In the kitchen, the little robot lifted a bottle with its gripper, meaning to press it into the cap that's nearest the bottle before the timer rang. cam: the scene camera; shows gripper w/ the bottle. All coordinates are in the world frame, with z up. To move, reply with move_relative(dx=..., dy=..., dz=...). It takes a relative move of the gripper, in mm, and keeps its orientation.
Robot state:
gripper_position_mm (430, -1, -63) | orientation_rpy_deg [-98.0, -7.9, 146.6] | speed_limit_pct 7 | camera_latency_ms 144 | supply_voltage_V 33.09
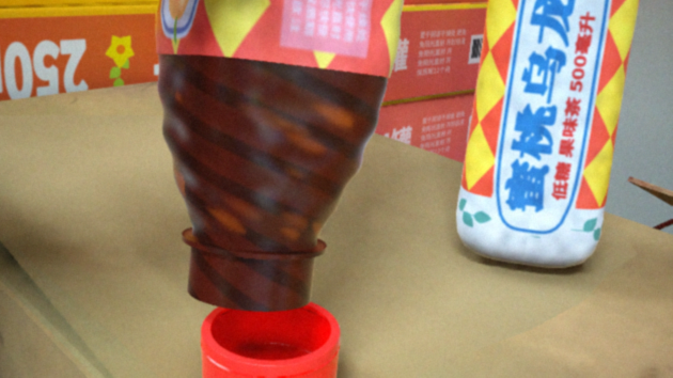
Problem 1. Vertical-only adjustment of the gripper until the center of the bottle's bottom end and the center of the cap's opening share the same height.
move_relative(dx=0, dy=0, dz=-13)

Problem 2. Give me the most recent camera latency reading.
144 ms
